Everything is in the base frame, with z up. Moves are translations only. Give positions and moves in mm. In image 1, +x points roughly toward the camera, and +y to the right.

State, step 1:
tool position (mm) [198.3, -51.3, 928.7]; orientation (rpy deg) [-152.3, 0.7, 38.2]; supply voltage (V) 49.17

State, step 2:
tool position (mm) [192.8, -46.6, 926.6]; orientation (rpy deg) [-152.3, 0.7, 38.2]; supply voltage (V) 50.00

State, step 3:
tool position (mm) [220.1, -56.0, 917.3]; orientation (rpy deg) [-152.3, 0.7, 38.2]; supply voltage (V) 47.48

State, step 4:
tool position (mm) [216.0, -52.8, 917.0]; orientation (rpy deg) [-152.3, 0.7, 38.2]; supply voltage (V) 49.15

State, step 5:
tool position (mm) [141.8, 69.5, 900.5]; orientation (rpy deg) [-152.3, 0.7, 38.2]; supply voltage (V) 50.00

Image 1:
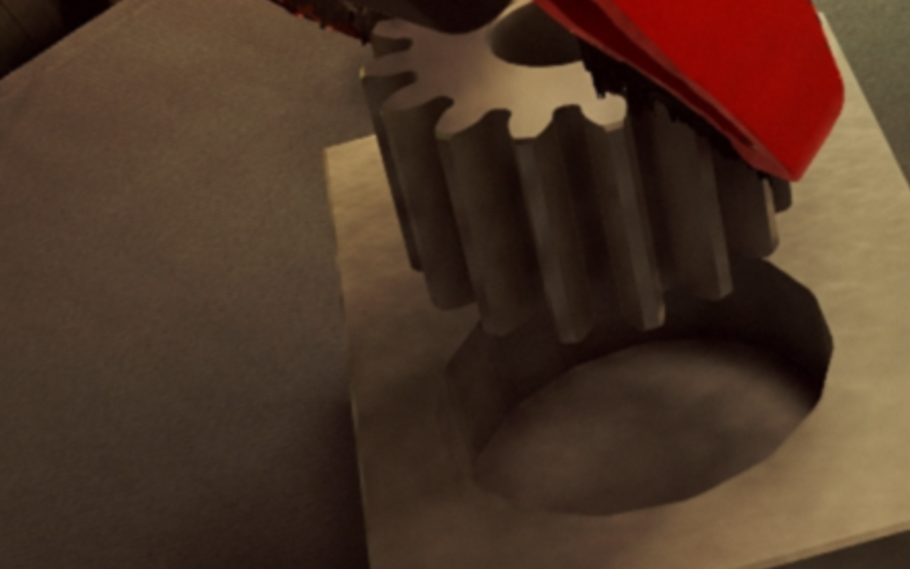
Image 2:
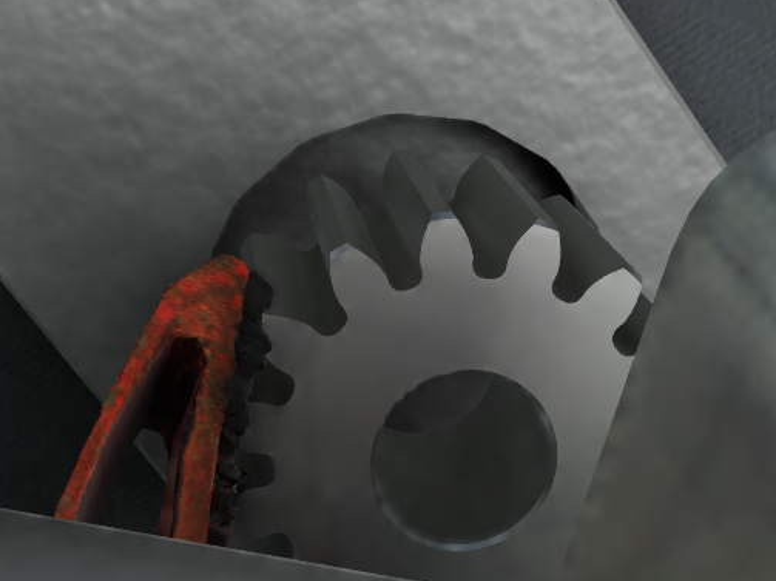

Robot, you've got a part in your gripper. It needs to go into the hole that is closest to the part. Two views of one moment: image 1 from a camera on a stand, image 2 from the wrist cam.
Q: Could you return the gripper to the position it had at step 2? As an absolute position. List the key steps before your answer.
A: Now at [141.8, 69.5, 900.5]
Move by [51.0, -116.1, 26.1]
x: 141.8 + 51.0 = 192.8
y: 69.5 - 116.1 = -46.6
z: 900.5 + 26.1 = 926.6
So: [192.8, -46.6, 926.6]
